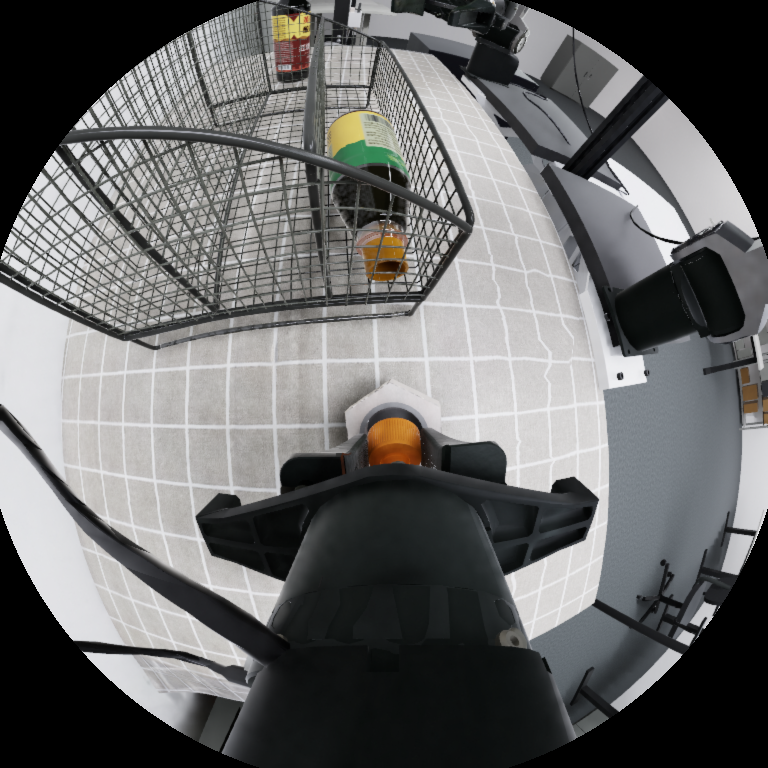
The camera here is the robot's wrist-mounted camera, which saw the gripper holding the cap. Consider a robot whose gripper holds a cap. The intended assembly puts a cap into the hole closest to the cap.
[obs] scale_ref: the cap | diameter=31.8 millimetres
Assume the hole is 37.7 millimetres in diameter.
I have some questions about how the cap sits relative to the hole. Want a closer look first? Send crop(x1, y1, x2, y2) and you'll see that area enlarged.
crop(350, 380, 470, 500)
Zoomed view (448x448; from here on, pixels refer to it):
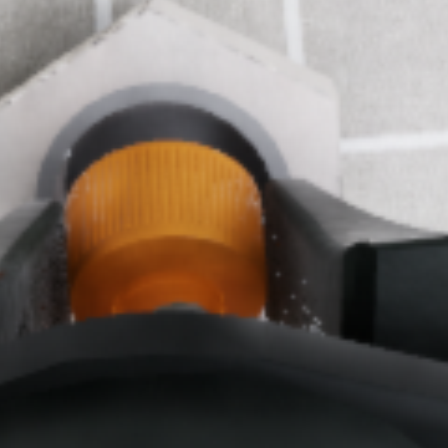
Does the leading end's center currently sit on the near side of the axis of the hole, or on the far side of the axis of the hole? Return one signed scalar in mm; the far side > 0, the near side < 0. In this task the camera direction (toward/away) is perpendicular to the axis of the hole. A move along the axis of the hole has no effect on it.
-2
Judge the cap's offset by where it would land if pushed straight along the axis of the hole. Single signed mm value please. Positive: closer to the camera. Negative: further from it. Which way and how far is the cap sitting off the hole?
2
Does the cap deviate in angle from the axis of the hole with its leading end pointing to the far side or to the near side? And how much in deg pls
21° to the near side
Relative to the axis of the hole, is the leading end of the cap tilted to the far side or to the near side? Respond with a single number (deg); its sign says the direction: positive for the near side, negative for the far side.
21
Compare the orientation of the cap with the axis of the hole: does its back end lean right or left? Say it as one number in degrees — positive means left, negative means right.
-12
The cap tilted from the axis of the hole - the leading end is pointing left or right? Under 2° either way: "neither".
left
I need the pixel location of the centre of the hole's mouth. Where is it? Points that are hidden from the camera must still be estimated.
(163, 210)
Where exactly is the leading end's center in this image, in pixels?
(163, 214)
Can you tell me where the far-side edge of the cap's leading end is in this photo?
(139, 280)
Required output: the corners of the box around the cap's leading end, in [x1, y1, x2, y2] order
[64, 138, 260, 282]
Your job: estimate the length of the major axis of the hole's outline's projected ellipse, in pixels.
223
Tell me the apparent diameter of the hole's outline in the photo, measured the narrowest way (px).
207
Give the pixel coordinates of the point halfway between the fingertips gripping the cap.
(167, 253)
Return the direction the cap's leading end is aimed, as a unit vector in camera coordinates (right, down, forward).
[-0.02, -0.53, 0.85]
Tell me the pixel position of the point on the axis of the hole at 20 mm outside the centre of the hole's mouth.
(153, 254)
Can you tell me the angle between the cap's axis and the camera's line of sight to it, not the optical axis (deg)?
43
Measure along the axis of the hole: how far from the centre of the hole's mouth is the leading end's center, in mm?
7 mm
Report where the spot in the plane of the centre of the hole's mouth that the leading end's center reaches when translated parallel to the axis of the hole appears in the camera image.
(166, 200)
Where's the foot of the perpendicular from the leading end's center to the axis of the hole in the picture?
(160, 224)
